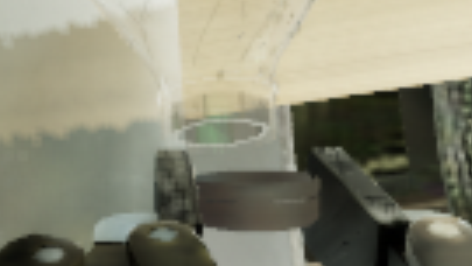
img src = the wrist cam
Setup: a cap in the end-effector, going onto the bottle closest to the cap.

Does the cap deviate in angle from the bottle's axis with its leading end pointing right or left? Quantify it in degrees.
Right, 4°

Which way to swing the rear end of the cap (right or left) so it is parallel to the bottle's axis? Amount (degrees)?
Right, 4°

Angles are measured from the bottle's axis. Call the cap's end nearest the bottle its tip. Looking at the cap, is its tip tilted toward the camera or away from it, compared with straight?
toward

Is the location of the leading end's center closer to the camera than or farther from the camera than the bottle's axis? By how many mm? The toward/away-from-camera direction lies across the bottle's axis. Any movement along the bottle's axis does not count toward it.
Hard to tell from this view: probably between 0.0 mm and 11.0 mm farther. I'd look again from closer, or from another side.

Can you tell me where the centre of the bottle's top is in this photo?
[219, 133]

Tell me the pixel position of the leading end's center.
[253, 176]

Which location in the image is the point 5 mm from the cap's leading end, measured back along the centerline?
[253, 200]

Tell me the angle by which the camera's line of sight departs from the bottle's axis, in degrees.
74°

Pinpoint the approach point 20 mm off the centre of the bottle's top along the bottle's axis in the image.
[227, 228]

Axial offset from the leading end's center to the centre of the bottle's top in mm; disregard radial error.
9.2 mm

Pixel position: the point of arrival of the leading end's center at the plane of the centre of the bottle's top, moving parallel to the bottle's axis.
[249, 134]

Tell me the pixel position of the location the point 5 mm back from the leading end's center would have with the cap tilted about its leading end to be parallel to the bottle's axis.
[255, 200]

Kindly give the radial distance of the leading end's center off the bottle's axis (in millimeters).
6.6 mm
